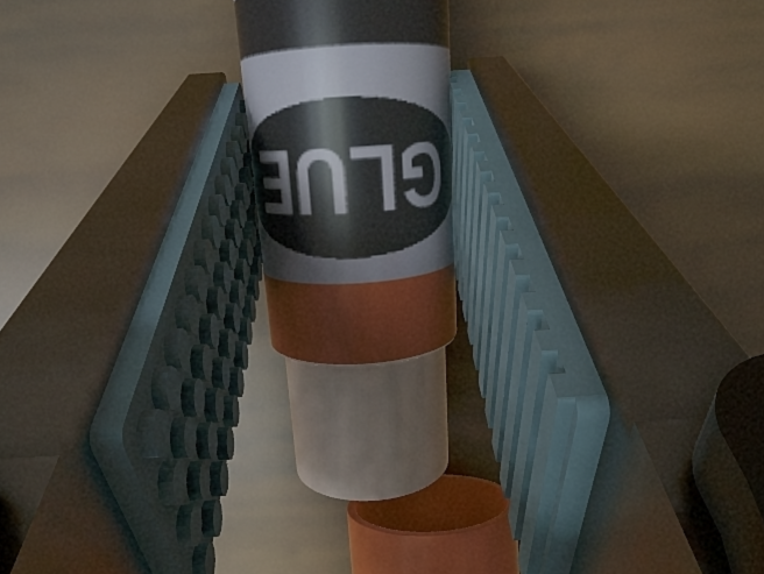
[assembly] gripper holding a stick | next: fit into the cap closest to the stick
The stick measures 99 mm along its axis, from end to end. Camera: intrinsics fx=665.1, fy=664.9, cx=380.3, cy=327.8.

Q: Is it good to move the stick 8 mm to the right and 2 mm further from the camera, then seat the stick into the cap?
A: No. Tilt the stick's back end 11° further from the camera, pivoting on its leading end. Then make that move, and push it straight in.
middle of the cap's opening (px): (430, 501)
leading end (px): (372, 460)
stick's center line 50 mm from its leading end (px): (349, 113)
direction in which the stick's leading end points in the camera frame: [0.06, 0.96, 0.29]
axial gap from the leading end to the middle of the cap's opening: 8 mm
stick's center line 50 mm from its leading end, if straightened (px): (349, 122)
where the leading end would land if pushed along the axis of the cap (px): (376, 509)
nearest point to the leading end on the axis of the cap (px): (427, 453)
